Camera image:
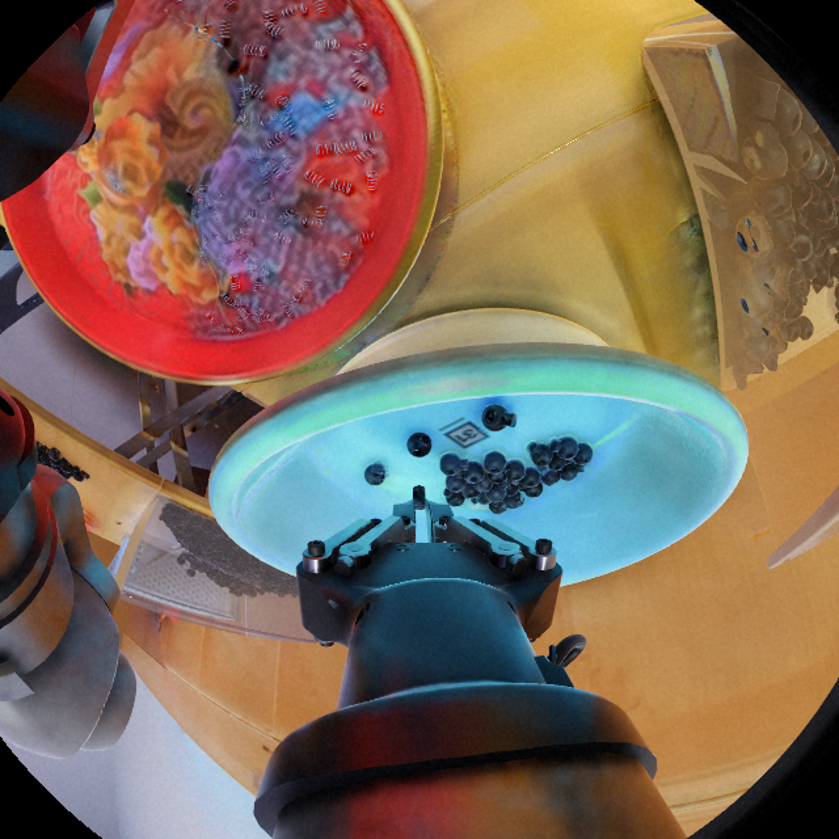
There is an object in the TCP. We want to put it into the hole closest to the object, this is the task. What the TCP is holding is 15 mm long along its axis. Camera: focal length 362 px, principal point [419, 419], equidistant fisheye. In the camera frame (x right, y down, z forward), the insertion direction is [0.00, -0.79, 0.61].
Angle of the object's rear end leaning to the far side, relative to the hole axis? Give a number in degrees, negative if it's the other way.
1
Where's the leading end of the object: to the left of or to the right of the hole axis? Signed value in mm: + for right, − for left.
-0.3
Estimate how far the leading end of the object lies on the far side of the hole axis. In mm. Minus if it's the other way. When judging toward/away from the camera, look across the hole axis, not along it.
-1.7
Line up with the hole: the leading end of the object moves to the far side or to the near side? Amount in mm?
Far side, 1.7 mm
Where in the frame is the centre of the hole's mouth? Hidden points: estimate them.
[419, 453]
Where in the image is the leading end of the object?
[418, 485]
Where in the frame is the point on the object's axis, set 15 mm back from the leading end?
[419, 506]
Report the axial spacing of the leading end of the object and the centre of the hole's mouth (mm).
26.0 mm
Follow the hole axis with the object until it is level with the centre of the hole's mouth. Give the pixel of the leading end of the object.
[418, 451]
